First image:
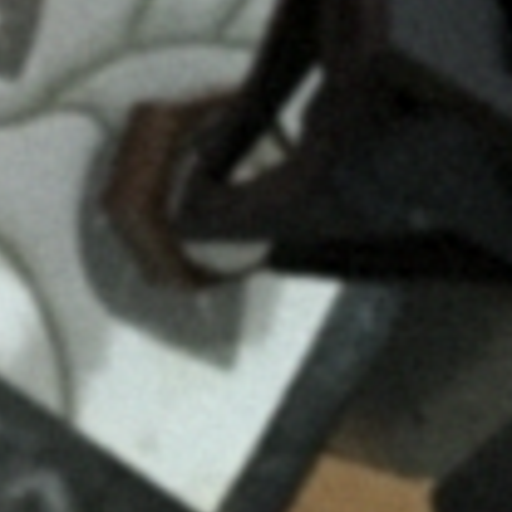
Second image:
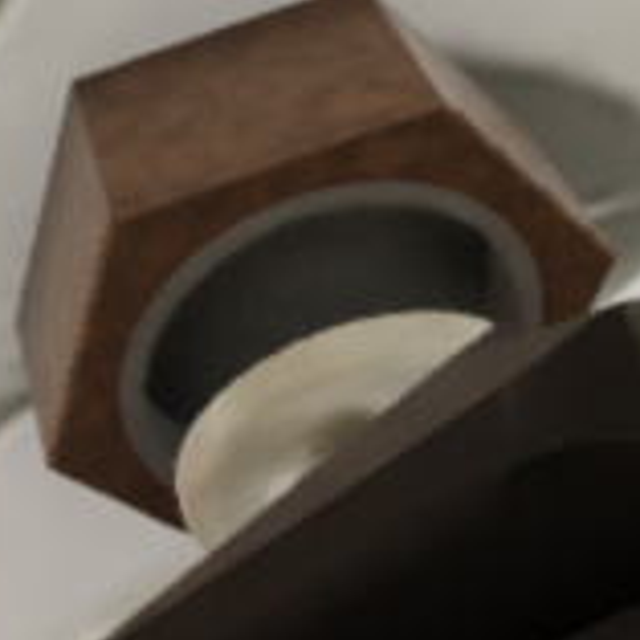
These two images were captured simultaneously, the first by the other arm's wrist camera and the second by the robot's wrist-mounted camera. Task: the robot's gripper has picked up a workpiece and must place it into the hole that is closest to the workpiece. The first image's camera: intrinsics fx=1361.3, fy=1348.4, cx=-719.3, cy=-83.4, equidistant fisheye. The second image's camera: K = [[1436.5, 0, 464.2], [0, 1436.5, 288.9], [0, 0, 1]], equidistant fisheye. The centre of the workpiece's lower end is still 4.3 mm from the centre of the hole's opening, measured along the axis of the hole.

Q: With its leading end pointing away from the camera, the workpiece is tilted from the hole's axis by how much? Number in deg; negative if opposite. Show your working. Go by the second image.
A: Leading end at (358, 432)
10 mm back along its center line: (398, 537)
If it were straight, that would be at (401, 525)
The difference has a component of 11.3 px away from the camera
At about 8.02 px/mm, that's 11.3 / 8.02 = 1.4 mm
Its tail end leans asin(1.4 / 10) = 8° that way, so its leading end points toward the camera
Answer: -8

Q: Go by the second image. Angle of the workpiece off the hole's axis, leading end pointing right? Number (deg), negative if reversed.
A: 3

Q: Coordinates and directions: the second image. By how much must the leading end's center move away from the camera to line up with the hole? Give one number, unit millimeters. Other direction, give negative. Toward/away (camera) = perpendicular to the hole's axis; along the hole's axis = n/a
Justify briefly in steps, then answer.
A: The second image: leading end at (358, 432), hole at (338, 364)
The first image: leading end at (230, 199), hole at (229, 188)
Let g be the gap along the axis, d the offset away from the second image's camera, and s the offset to the right in the second image
s ≈ -0.7 mm
In the second image it looks 5.5 mm out along the axis: 0.72 g + 0.69 d = 5.5
In the first image it looks 0.6 mm out along the axis: 0.63 g - 0.46 d + 0.63 s = 0.6
Solving: g = 4.2 mm, d = 3.5 mm
Answer: -3.5
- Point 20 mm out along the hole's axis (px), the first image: (285, 195)
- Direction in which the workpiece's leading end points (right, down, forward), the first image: [0.16, 0.04, 0.99]
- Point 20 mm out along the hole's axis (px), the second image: (425, 553)
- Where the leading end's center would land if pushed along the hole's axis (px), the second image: (342, 395)
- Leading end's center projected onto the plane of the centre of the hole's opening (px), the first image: (218, 198)
